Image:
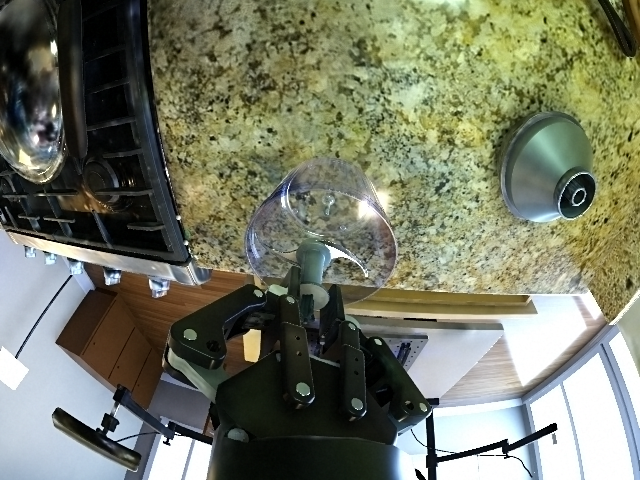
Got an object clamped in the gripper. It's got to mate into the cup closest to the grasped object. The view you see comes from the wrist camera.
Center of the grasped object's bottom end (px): (314, 250)
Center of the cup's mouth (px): (319, 257)
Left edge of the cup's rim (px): (246, 244)
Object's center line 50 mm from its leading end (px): (310, 291)
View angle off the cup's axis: 43°
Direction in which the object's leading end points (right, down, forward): [0.04, -0.54, 0.84]
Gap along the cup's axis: 1.8 mm
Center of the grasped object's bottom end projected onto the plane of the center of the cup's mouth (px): (314, 248)
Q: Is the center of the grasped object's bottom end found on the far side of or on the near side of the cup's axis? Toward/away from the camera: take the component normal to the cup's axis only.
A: Near side
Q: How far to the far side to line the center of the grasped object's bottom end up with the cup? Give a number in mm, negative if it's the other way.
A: 9.2
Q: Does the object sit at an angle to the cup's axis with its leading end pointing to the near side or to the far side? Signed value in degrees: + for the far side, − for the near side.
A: 6
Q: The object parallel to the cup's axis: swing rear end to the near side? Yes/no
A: No
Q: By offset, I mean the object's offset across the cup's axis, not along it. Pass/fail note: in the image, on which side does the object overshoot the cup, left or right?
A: Left
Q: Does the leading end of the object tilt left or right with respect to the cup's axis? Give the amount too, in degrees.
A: Left, 3°
